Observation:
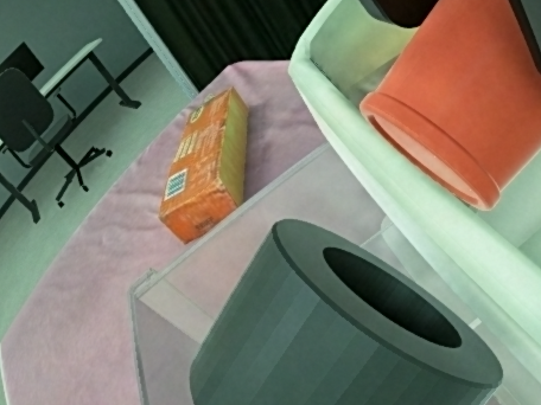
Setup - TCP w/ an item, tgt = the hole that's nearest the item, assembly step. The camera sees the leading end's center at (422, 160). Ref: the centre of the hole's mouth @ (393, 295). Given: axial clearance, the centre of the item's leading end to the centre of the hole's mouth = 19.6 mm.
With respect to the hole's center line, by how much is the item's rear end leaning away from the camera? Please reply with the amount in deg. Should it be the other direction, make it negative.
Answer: 4

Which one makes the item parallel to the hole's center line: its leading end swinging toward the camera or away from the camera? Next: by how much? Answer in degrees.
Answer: Away, 4°

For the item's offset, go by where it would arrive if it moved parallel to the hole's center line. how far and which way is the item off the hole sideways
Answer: 7.5 mm left

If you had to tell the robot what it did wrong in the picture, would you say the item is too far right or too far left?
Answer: I'd say it's too far left.

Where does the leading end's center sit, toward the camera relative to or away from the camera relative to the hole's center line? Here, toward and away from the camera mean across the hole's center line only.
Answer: Toward

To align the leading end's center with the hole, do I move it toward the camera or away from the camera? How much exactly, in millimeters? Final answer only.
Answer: Away, 15.2 mm

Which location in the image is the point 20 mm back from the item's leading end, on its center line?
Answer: (513, 47)

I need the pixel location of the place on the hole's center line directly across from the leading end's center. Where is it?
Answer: (462, 196)

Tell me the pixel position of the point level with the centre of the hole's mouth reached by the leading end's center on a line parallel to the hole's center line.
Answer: (336, 286)

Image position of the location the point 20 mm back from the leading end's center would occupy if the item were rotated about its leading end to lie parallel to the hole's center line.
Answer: (506, 37)
